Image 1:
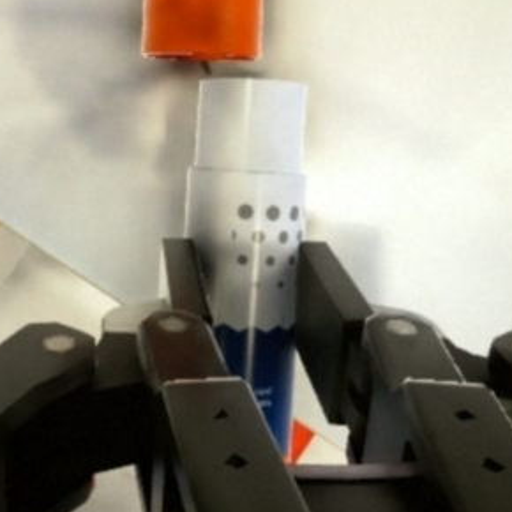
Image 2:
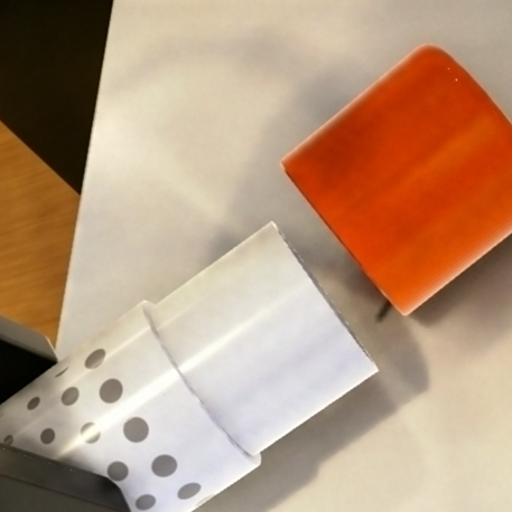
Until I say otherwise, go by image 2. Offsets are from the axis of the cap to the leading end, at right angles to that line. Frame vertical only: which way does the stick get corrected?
Toward the top
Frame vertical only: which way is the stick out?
Toward the bottom
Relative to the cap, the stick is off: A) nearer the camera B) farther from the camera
A
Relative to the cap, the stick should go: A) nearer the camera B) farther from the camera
B
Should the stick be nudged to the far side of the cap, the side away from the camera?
Yes
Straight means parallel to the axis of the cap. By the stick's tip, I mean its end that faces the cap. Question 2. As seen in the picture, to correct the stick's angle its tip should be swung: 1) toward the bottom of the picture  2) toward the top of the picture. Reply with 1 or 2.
2
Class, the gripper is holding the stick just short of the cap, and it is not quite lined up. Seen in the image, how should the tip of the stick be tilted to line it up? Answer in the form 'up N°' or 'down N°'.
up 4°
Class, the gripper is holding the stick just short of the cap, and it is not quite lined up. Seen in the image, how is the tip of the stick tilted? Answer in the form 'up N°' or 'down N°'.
down 4°
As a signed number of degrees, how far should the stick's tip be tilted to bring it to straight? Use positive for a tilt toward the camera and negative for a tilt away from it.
+2°
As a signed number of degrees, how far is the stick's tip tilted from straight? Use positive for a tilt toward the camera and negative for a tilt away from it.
-2°
